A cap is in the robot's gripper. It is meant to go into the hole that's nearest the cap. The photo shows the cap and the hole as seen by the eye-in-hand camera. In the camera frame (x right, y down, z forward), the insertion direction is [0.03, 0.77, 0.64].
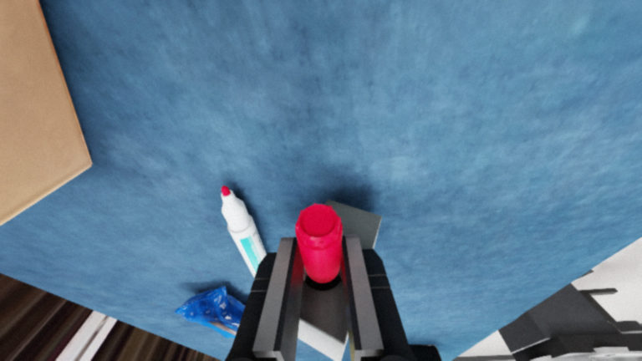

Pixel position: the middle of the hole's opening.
[322, 267]
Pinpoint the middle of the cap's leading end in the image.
[322, 264]
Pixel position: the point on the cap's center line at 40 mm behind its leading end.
[318, 225]
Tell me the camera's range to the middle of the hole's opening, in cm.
10.7 cm
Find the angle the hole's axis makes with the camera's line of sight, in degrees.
26°
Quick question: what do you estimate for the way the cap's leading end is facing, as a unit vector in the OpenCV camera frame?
[0.04, 0.65, 0.76]
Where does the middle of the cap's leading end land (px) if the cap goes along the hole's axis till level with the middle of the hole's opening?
[322, 267]
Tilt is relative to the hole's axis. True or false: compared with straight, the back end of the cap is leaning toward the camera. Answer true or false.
true
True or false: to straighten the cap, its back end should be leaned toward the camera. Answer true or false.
false
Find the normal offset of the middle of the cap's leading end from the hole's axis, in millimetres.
0.4 mm
